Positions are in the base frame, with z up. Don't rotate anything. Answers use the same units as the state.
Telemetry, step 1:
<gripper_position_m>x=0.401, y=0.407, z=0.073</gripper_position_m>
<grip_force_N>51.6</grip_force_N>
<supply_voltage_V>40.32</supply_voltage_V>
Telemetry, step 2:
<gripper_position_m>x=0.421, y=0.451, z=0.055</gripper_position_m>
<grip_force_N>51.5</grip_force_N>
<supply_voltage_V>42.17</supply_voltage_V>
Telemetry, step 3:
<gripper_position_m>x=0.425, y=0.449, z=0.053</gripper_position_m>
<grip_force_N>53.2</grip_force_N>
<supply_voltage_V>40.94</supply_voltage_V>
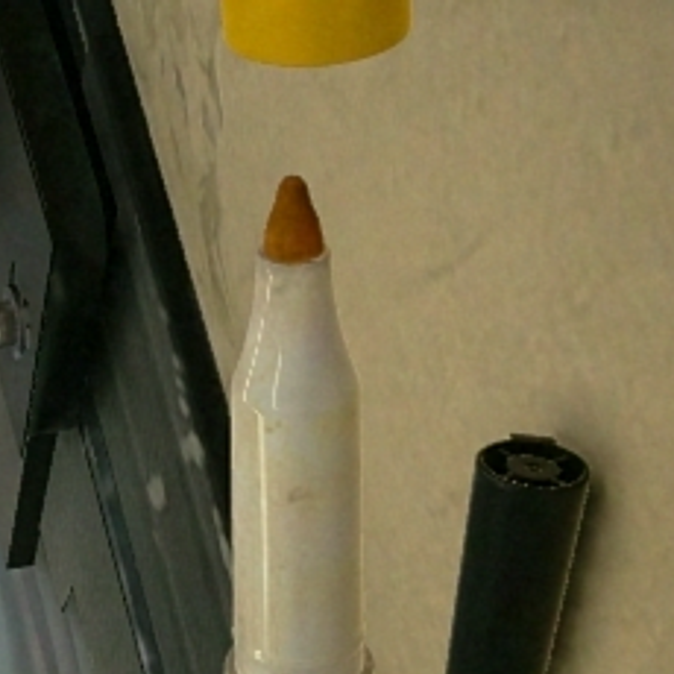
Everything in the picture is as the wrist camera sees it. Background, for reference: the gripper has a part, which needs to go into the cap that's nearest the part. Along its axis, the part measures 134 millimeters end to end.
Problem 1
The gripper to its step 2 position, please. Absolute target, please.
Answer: x=0.421, y=0.451, z=0.055
